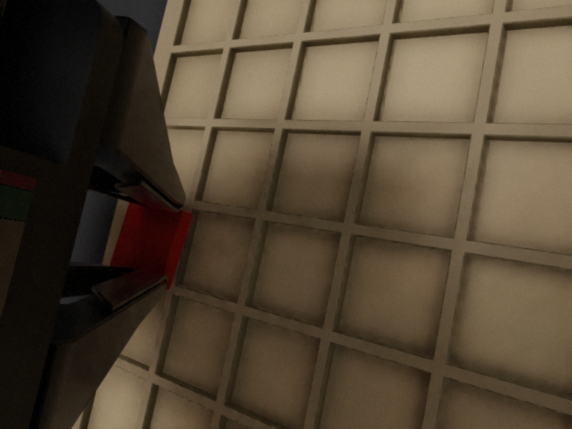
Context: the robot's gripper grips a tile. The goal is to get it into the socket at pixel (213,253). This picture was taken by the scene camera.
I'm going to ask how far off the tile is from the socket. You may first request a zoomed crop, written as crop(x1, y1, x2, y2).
crop(90, 130, 320, 360)
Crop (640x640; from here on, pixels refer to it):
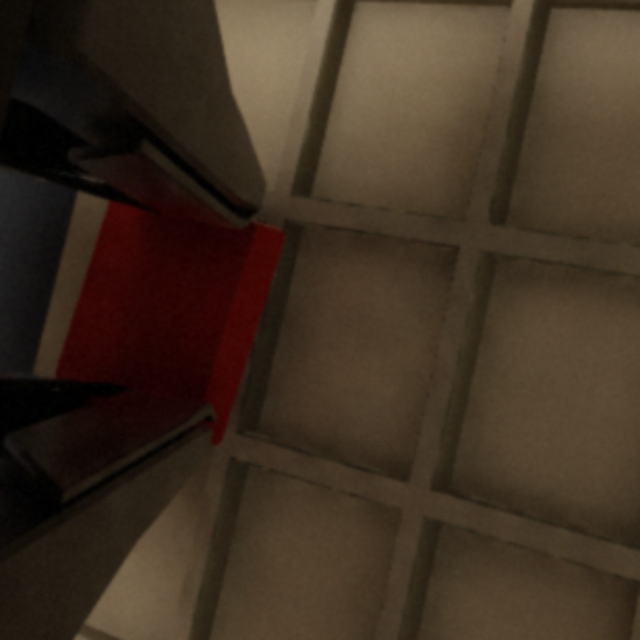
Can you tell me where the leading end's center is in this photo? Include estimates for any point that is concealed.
(183, 310)
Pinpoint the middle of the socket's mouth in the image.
(343, 343)
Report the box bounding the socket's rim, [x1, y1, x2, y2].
[236, 219, 458, 482]
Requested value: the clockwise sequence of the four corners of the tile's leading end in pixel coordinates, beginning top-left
(147, 185), (289, 231), (222, 448), (85, 381)
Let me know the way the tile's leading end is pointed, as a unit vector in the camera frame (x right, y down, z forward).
[0.51, 0.18, 0.84]
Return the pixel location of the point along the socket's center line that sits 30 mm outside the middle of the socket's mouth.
(147, 307)
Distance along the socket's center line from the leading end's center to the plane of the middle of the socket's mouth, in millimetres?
9.7 mm
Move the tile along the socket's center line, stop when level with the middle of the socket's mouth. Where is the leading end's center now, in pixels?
(241, 320)
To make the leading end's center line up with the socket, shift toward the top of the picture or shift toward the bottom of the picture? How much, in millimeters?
0.4 mm down
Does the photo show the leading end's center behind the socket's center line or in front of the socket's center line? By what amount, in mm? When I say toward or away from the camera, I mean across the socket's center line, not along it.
16.7 mm behind
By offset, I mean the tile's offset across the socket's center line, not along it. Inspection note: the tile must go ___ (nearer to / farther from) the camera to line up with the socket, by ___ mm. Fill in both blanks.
Nearer to, 16.7 mm
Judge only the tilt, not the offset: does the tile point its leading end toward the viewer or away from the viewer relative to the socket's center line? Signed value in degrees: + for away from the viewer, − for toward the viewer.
-1
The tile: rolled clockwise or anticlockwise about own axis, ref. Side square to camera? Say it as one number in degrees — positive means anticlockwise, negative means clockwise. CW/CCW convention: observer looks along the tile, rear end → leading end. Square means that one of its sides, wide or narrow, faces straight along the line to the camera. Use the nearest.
-8
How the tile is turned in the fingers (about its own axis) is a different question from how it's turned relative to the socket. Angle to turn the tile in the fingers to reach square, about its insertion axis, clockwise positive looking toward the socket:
-6°
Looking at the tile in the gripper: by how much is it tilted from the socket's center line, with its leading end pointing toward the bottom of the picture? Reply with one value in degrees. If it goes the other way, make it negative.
-1
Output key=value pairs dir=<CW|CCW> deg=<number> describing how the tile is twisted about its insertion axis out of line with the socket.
dir=CW deg=6
